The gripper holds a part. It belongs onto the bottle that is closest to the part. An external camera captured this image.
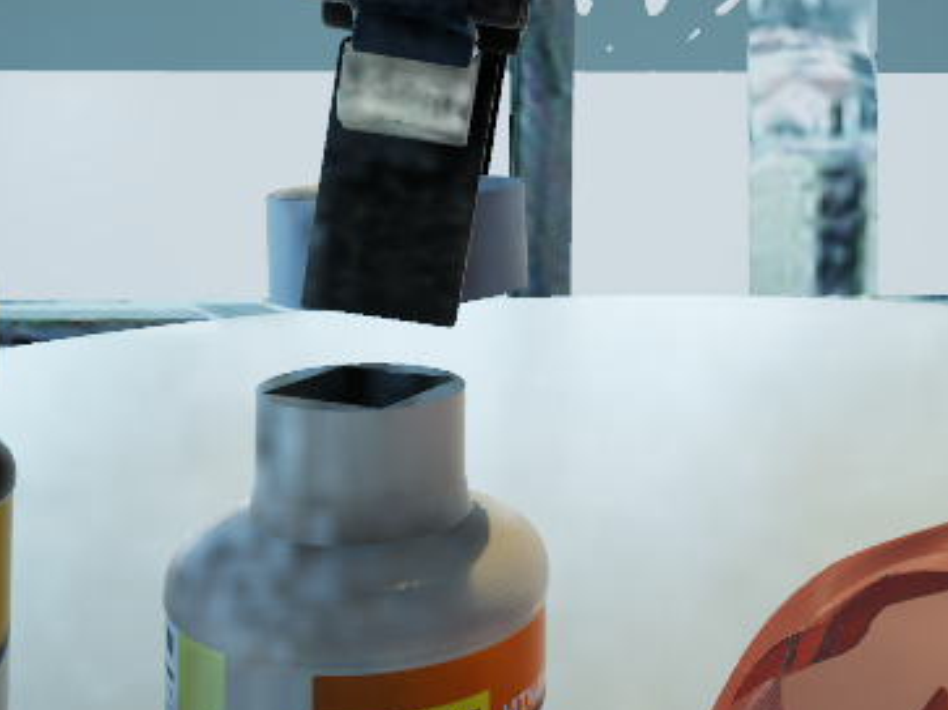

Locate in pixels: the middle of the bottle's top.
(361, 385)

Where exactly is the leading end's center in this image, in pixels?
(400, 287)

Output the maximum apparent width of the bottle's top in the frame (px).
211 px

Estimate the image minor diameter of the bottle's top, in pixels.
48 px

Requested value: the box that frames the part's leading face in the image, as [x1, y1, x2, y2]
[268, 267, 527, 311]

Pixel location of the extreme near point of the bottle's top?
(359, 411)

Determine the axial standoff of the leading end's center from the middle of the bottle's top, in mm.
14 mm

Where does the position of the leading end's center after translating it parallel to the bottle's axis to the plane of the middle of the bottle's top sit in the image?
(399, 377)

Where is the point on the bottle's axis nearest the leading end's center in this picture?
(362, 293)

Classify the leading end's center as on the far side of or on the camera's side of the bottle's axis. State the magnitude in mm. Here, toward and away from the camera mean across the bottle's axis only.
Far side, 5 mm

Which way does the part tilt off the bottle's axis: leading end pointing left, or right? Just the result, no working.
Right

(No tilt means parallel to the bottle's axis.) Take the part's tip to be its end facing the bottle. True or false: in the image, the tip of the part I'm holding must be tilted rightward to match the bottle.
False

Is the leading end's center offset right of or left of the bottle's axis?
Right

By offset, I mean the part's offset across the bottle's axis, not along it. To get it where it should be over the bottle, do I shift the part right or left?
left
